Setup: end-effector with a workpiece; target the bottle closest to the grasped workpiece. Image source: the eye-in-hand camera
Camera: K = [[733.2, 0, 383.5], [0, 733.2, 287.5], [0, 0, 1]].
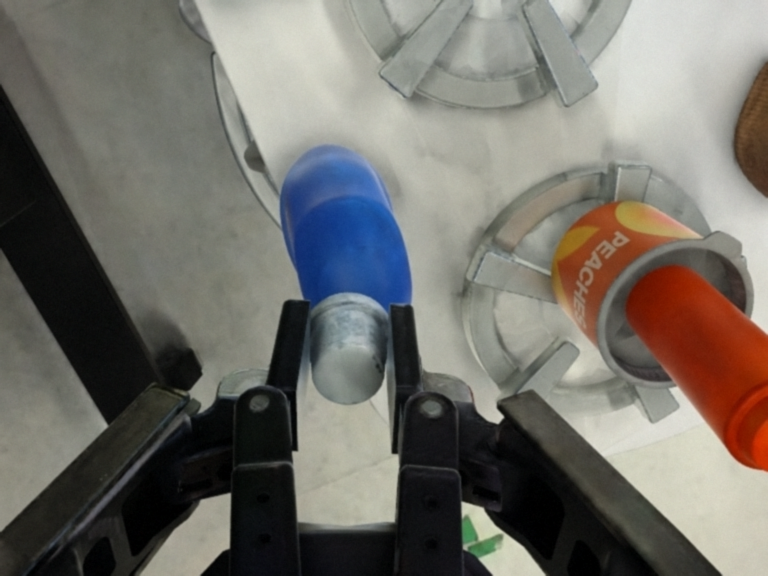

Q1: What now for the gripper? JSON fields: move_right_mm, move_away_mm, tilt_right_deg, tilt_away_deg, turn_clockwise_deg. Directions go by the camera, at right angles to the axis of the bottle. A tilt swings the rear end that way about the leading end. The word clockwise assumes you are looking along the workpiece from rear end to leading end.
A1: {"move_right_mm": 6.5, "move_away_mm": 4.4, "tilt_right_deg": 6, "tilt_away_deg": -4, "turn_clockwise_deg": 0}
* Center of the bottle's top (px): [362, 303]
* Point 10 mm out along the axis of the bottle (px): [365, 313]
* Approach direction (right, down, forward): [-0.13, -0.33, 0.93]
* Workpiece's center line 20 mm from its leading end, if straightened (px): [355, 360]
